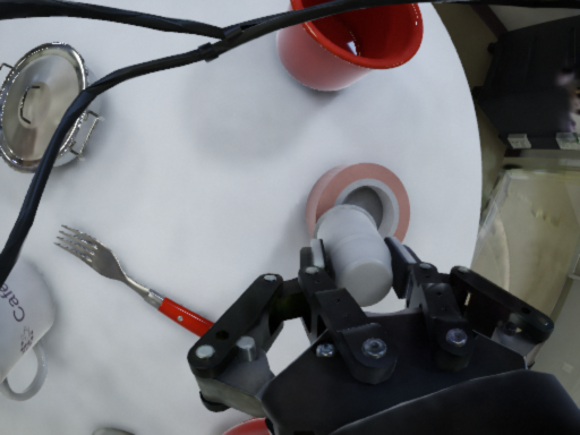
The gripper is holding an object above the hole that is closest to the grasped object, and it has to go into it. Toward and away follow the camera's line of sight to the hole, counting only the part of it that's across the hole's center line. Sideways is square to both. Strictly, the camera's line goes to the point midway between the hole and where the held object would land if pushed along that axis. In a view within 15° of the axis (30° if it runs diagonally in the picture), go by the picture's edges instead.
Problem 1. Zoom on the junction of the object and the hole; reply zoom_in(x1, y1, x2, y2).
zoom_in(180, 140, 410, 370)
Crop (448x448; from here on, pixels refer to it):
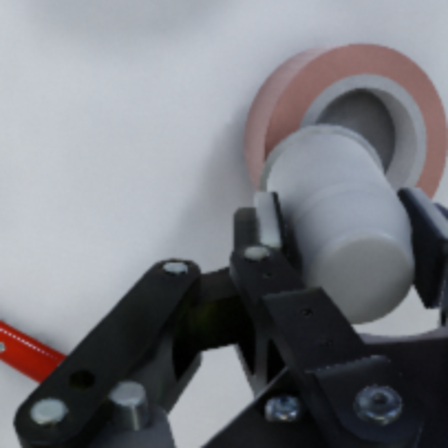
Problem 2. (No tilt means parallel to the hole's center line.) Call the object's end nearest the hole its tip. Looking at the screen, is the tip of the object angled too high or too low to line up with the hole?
Too high
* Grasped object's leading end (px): (321, 184)
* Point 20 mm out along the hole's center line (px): (390, 159)
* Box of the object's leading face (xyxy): [259, 123, 381, 240]
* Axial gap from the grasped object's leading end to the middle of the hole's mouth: 8.8 mm
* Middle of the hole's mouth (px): (364, 150)
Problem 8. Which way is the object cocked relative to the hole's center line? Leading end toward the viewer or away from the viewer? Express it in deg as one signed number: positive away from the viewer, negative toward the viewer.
11
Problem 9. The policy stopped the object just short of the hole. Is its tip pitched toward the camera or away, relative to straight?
Its tip is pitched away from the camera.
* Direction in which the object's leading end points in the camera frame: [0.03, -0.29, 0.96]
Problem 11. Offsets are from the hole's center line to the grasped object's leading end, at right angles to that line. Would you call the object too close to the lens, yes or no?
Yes
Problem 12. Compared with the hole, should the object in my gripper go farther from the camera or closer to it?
It should go farther from the camera.
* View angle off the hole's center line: 30°
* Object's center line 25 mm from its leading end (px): (333, 210)
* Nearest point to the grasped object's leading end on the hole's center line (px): (375, 154)
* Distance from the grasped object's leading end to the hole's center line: 24.8 mm
